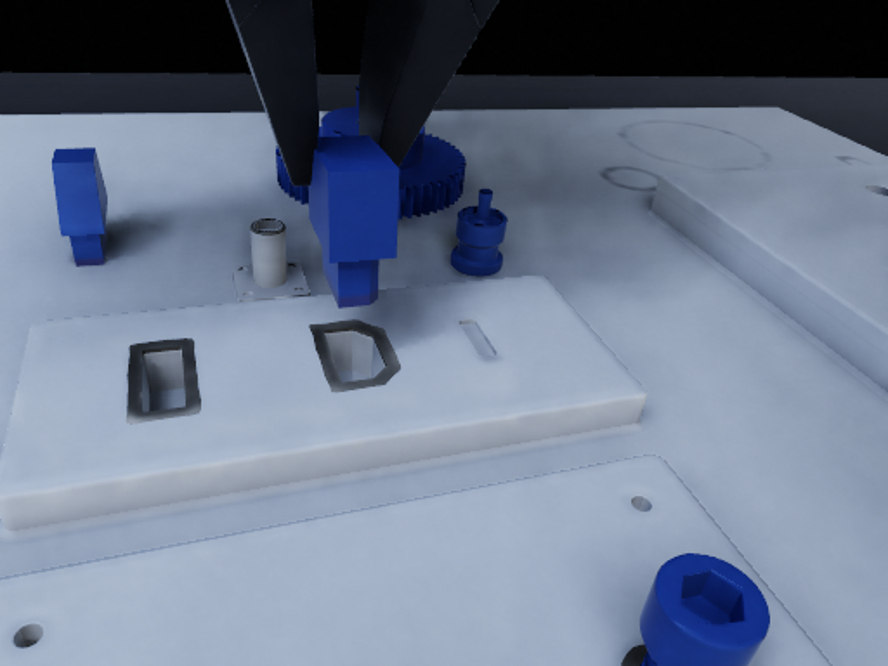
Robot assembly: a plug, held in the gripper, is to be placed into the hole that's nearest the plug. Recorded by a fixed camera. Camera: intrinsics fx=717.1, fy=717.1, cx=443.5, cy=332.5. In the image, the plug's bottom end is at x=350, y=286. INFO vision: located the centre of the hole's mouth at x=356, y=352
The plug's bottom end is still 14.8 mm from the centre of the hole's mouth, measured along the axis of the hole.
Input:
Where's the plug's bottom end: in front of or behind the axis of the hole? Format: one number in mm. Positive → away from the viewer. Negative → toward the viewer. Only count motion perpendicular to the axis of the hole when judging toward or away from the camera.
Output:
+1
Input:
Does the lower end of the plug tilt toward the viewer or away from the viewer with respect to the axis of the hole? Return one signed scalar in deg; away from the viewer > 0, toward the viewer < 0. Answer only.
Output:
-4
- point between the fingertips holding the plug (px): x=331, y=176
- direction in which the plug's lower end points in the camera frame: [-0.06, 0.86, 0.50]
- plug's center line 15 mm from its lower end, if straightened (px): x=352, y=215
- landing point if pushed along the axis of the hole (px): x=349, y=348
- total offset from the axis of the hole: 2 mm
